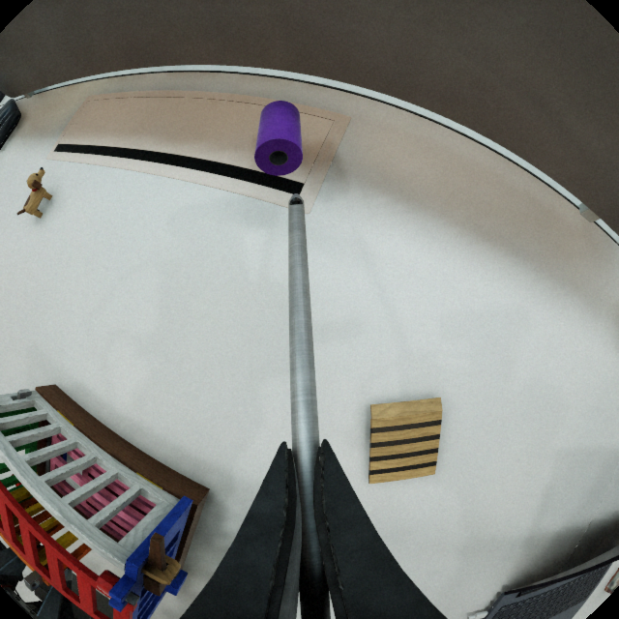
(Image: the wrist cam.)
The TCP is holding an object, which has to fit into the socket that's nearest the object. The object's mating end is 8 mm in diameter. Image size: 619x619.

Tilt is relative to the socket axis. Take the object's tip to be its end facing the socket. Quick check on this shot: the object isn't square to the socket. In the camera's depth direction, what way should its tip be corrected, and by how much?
Toward the camera, 11°
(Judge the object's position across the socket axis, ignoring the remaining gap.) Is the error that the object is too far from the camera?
Yes
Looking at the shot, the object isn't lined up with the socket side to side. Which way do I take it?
Left
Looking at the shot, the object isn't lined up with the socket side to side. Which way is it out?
Right
